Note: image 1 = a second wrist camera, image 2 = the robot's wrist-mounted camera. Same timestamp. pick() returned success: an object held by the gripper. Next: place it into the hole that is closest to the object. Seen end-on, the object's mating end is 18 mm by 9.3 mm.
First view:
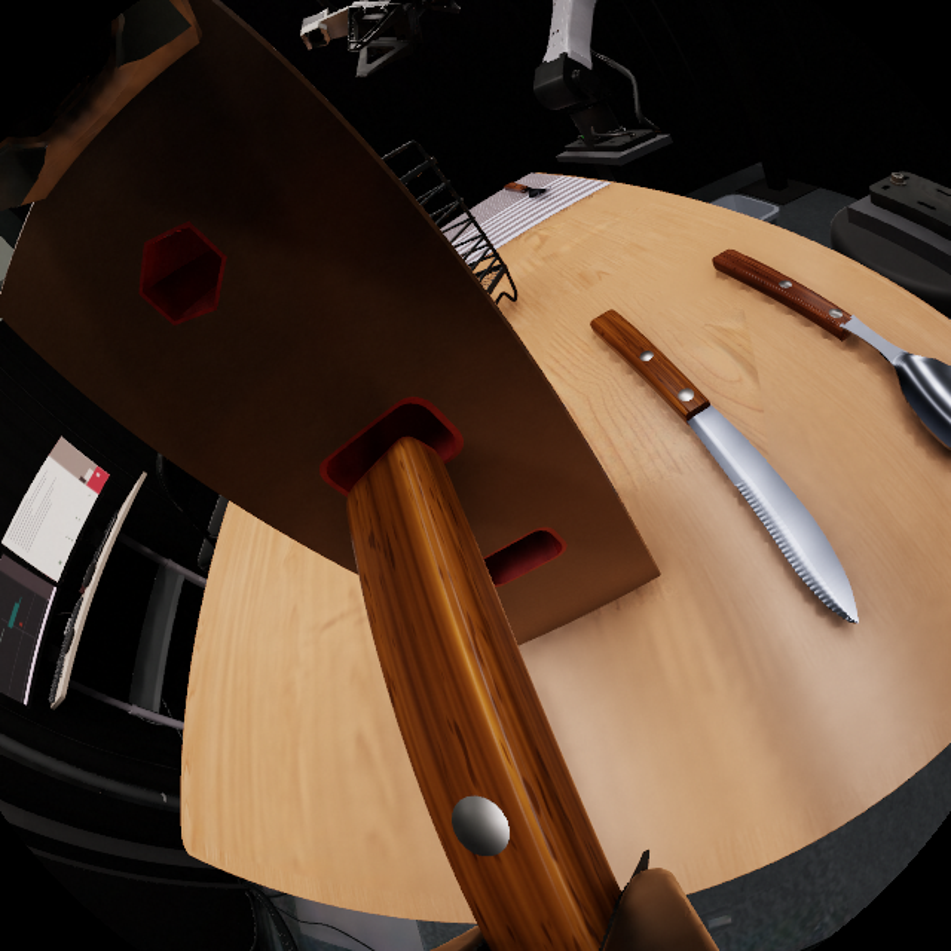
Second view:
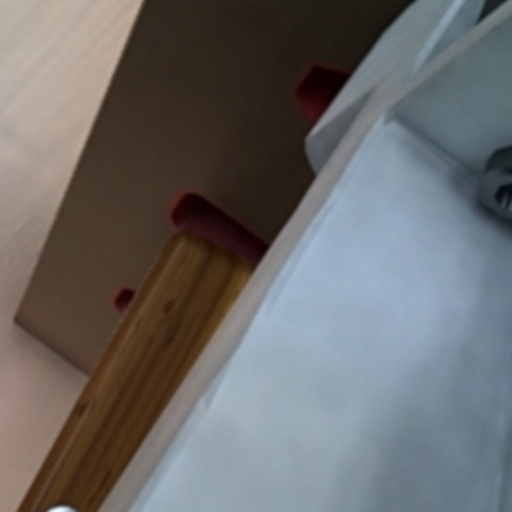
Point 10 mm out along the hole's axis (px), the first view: (392, 499)
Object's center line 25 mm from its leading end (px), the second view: (155, 368)
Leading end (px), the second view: (222, 248)
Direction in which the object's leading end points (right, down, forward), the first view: [-0.33, -0.68, 0.65]
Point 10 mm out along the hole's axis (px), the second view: (200, 282)
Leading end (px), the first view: (388, 466)
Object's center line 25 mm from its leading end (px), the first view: (423, 590)
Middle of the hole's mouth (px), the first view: (390, 458)
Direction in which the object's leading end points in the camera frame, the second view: [0.46, -0.80, 0.38]
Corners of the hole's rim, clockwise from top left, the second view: (188, 185), (296, 265), (265, 294), (165, 220)
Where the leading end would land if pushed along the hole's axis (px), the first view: (387, 458)
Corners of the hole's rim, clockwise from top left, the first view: (317, 470), (414, 395), (465, 446), (372, 508)
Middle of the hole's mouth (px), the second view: (228, 242)
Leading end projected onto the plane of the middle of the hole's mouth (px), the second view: (227, 240)
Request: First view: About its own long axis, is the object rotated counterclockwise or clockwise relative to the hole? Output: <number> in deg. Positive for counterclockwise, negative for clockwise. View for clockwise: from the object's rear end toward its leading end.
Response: 7.0
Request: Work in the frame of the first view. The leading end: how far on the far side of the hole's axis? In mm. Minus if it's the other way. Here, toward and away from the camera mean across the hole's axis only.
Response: -0.1
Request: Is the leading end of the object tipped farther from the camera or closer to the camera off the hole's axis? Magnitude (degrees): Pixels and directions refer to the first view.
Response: 1.3° closer
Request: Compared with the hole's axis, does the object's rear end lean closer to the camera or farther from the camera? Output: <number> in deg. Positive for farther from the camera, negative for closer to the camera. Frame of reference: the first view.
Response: 1.3
